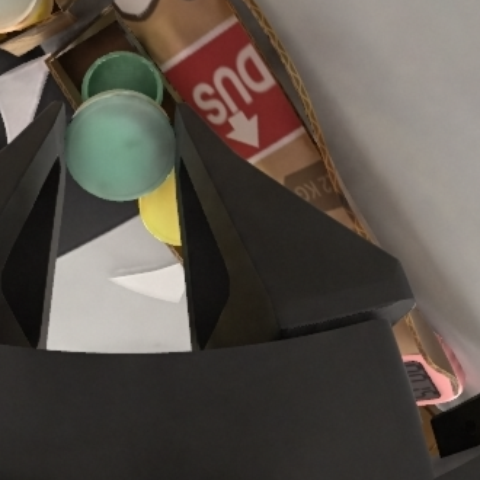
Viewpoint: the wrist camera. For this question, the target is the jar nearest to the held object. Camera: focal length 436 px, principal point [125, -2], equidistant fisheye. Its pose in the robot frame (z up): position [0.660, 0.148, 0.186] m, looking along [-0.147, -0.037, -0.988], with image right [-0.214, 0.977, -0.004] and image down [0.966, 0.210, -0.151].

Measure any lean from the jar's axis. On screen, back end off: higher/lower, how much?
Lower, 6°

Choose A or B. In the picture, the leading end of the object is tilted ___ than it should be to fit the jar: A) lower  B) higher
B

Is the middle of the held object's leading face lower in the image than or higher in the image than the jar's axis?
lower

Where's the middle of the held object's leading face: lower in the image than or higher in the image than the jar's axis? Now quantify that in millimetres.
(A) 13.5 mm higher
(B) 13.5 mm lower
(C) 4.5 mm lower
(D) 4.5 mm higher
B

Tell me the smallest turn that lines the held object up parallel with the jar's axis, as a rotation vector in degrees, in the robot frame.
[2, -6, 0]

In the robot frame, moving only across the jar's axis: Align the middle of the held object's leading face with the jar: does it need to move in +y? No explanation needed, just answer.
no

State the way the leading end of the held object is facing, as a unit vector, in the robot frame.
[-0.10, -0.03, -0.99]

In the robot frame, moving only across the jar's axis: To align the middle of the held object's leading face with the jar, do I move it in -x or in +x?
-x
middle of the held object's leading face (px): [120, 141]
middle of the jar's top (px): [122, 92]
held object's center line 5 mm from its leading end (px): [120, 146]
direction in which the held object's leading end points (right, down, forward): [0.00, 0.04, 1.00]
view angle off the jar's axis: 4°

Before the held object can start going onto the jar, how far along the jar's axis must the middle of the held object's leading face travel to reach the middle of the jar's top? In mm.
Hard to tell from nearly end-on: probably 4 to 19 mm. A side view would settle it.
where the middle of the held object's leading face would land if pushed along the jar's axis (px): [120, 135]
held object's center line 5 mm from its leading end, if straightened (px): [120, 144]
